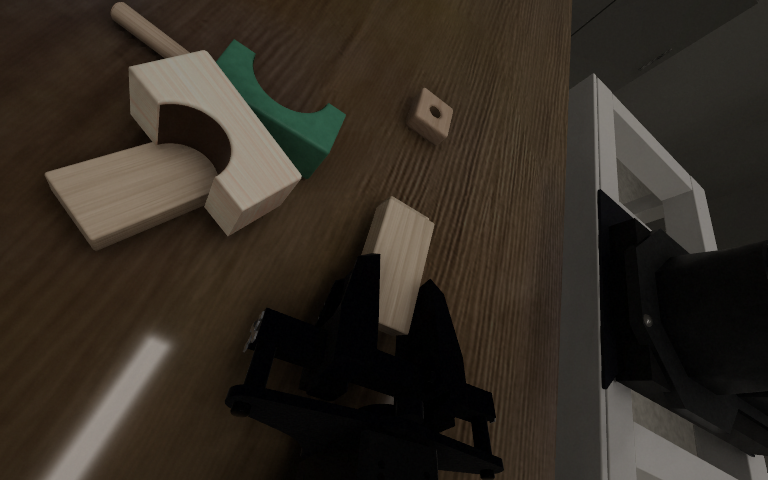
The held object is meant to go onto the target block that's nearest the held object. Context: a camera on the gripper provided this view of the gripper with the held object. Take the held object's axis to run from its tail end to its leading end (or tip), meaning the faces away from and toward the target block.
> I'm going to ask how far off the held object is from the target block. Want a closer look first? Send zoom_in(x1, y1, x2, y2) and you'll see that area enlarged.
zoom_in(200, 130, 540, 470)
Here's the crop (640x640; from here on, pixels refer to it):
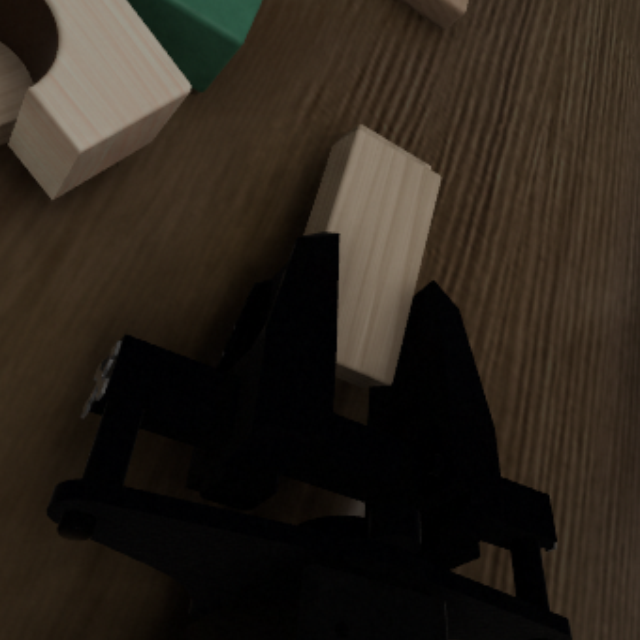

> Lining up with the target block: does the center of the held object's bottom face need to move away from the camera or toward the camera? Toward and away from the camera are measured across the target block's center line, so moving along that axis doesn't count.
away

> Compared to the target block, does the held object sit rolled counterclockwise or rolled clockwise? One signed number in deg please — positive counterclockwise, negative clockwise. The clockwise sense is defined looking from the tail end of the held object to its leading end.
1.0

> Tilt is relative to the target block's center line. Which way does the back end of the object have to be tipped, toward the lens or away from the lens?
Away from the lens

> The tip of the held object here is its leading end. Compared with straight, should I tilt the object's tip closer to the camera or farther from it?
Closer to the camera.

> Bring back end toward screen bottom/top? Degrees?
Toward screen top, 2.8°

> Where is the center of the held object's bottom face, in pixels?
[346, 261]

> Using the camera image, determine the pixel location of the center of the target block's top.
[377, 225]

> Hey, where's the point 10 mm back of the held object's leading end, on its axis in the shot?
[367, 253]

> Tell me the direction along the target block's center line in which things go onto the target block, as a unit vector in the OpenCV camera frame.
[-0.53, 0.31, 0.79]

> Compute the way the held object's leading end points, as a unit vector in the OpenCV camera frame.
[-0.51, 0.25, 0.82]

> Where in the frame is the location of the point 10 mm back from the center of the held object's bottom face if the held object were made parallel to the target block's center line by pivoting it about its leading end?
[367, 251]

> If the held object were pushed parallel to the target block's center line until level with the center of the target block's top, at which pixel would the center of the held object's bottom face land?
[337, 265]

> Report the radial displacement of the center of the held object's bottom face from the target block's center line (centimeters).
1.9 cm
